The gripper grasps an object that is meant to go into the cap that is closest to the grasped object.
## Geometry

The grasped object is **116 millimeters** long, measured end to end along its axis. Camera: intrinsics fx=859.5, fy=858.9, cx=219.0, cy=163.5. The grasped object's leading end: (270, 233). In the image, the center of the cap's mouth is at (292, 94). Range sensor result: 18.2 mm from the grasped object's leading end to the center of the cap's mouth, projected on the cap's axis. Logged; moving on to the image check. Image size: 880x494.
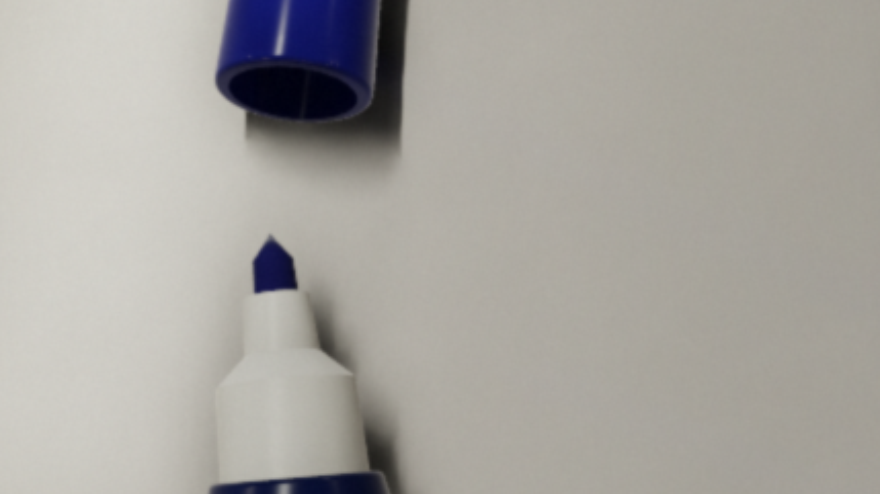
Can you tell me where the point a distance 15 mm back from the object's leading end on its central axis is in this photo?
(284, 374)

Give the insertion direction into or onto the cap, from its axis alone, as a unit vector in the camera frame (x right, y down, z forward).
[0.14, -0.94, 0.30]

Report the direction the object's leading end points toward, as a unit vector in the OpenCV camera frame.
[-0.08, -0.94, 0.35]

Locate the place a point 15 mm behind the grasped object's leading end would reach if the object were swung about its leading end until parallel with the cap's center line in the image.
(252, 373)

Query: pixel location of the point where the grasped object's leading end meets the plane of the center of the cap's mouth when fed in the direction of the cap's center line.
(289, 80)

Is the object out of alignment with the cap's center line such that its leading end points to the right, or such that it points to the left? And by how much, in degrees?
13 degrees left

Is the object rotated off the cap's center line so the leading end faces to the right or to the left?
Left

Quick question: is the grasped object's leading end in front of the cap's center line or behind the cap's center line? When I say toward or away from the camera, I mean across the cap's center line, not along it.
In front

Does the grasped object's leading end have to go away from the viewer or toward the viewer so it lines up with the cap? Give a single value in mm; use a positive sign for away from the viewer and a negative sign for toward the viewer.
3.8
